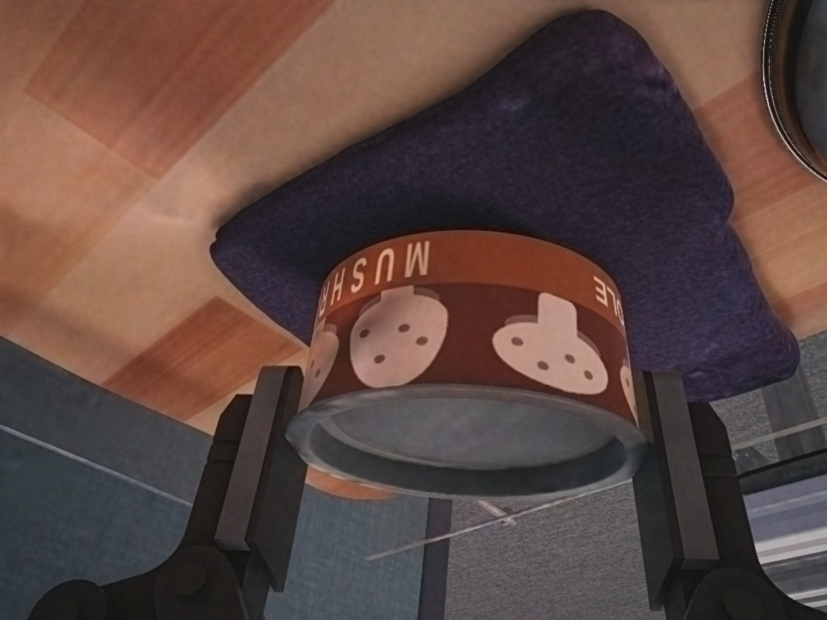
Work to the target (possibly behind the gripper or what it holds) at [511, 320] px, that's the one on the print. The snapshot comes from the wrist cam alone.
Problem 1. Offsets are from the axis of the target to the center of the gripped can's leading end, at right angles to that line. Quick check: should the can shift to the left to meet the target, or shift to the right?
It should shift to the right.
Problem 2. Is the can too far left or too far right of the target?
left
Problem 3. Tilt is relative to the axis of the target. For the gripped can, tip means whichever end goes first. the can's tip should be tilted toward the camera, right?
no
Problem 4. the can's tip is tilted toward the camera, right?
yes
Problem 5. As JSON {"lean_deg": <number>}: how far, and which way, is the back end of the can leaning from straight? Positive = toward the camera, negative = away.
{"lean_deg": -11.8}
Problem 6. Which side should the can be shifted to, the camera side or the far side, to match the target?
The far side, 13 mm.
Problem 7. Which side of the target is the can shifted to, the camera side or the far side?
The camera side, 13 mm.
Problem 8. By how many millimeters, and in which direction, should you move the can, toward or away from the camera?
13 mm away from the camera
